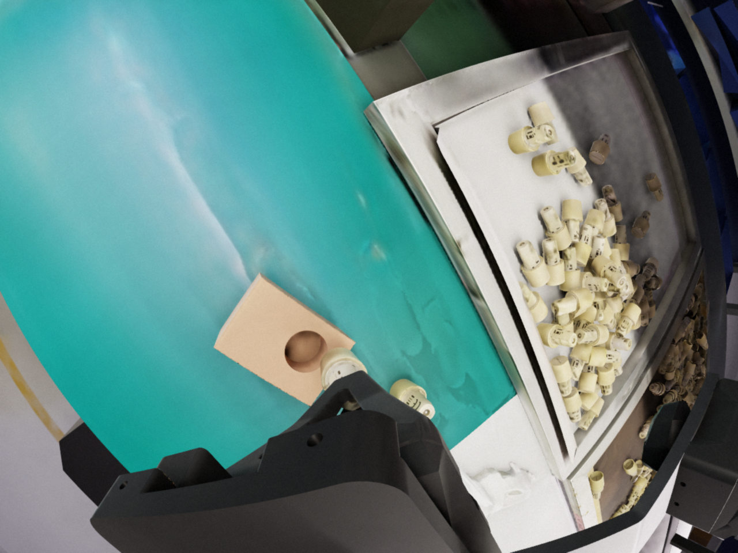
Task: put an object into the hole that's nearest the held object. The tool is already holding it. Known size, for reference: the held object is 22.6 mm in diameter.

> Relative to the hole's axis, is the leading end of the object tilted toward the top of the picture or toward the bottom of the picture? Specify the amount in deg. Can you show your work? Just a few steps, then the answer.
Leading end at [338, 365]
10 mm back along its center line: [341, 372]
If it were straight, that would be at [343, 371]
The difference has a component of 0.7 px toward the bottom of the picture
At about 1.87 px/mm, that's 0.7 / 1.87 = 0.4 mm
Its rear end leans asin(0.4 / 10) = 2° that way, so its leading end points toward the top of the picture
Final answer: up, 2°
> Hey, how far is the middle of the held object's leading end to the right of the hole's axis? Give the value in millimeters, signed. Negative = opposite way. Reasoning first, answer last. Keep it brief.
Leading end at [338, 365], hole at [306, 351]
Gap along the axis ≈ 10.5 mm
Pushed straight in, it lands at [334, 359]
Its miss has a component of 27.6 px right
Scale that way ≈ 1.8 px/mm
Offset = 27.6 / 1.8 = 15.3 mm
Final answer: 15.3
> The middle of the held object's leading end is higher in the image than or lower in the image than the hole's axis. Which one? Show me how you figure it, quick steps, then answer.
Leading end at [338, 365], hole at [306, 351]
Gap along the axis ≈ 10.5 mm
Pushed straight in, it lands at [334, 359]
Its miss has a component of 9.5 px toward the bottom of the picture
Scale that way ≈ 1.74 px/mm
Offset = 9.5 / 1.74 = 5.5 mm
Final answer: lower
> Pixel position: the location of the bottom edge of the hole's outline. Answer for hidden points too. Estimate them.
[307, 372]
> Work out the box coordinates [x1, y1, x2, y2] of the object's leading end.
[319, 347, 357, 382]
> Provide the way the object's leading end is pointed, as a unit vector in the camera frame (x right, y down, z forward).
[-0.23, -0.11, 0.97]
